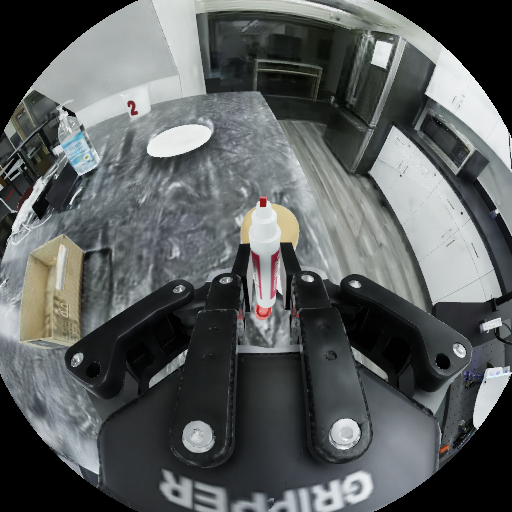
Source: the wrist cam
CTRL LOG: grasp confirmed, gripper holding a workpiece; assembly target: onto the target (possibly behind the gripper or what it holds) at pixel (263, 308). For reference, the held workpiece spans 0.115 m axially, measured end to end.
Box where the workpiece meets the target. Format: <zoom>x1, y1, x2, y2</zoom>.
<zoom>210, 250, 310, 350</zoom>
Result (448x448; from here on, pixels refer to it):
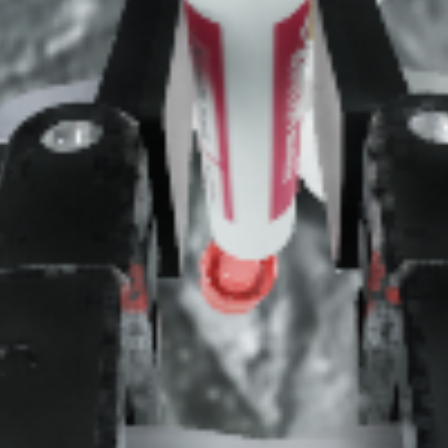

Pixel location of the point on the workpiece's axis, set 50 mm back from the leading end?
(249, 99)

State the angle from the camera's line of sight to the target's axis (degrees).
13°

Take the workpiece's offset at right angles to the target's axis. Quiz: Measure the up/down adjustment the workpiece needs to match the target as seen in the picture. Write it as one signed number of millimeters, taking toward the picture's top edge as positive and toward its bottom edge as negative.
-2.2 mm

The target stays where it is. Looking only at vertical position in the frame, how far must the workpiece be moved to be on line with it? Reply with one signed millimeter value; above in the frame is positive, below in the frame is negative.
-2.2 mm

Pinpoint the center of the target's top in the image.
(240, 263)

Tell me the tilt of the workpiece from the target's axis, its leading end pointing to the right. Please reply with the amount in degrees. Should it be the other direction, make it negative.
+5

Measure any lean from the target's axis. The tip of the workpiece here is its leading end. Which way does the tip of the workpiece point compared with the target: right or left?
Right

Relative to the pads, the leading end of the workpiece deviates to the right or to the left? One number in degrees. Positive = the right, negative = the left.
0

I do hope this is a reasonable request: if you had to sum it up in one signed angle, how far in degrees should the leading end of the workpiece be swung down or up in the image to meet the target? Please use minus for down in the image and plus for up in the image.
+8°

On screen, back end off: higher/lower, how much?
Higher, 8°

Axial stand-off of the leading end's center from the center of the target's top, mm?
Hard to tell when looking along the axis: roughly 13 to 35 mm. A look from the side would help.

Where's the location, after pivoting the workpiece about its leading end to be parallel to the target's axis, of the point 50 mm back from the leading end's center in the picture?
(281, 140)

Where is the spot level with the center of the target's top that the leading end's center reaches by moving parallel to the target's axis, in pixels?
(240, 254)

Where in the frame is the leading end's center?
(251, 223)
